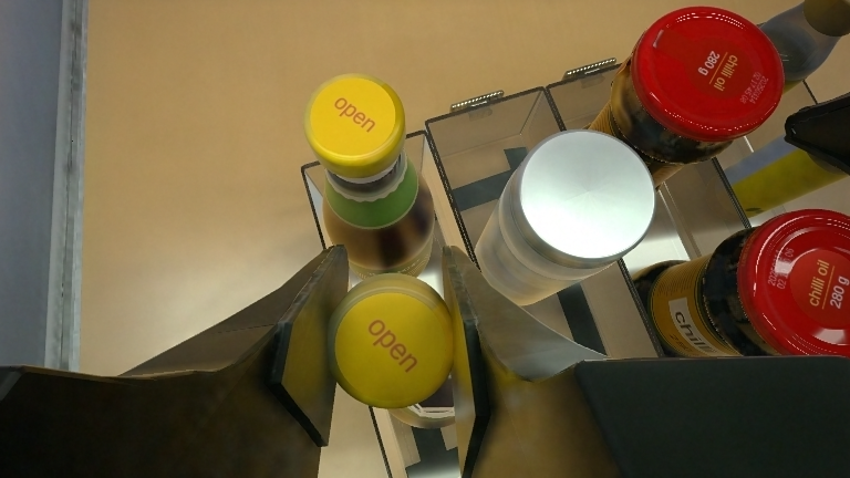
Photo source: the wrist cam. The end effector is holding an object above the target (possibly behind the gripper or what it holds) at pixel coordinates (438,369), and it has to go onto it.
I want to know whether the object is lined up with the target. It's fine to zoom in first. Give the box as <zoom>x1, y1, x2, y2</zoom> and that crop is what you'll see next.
<zoom>190, 158, 510, 478</zoom>
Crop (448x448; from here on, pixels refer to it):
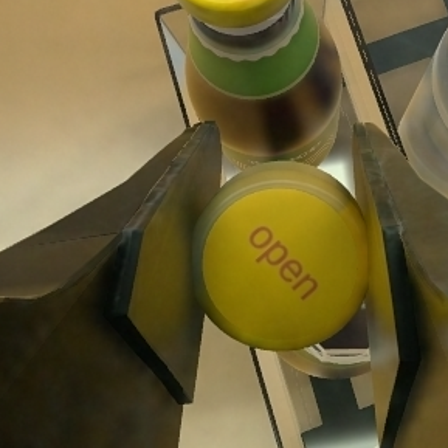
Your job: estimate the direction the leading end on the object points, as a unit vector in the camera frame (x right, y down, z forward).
[-0.02, -0.08, 1.00]
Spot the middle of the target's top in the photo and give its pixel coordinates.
(346, 296)
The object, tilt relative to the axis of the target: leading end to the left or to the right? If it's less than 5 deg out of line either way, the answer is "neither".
neither
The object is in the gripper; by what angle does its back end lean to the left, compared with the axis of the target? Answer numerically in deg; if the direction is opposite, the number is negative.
-1
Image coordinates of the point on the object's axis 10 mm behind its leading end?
(281, 259)
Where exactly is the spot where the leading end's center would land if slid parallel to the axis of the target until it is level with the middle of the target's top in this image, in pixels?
(285, 246)
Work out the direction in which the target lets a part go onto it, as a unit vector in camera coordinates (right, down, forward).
[-0.01, 0.24, 0.97]
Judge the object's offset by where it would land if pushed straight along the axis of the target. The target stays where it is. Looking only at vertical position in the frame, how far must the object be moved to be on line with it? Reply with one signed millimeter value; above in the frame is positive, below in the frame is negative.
-9.8 mm
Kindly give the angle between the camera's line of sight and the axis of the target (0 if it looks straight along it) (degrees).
3 deg
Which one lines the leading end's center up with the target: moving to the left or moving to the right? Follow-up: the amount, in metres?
Right, 0.0125 m
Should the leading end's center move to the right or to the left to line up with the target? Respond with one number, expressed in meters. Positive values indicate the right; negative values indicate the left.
0.0125
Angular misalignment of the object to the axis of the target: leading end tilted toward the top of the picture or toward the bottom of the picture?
Up
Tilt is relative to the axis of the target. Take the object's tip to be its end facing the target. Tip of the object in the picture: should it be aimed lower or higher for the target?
lower
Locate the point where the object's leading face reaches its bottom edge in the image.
(283, 327)
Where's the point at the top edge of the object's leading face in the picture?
(283, 160)
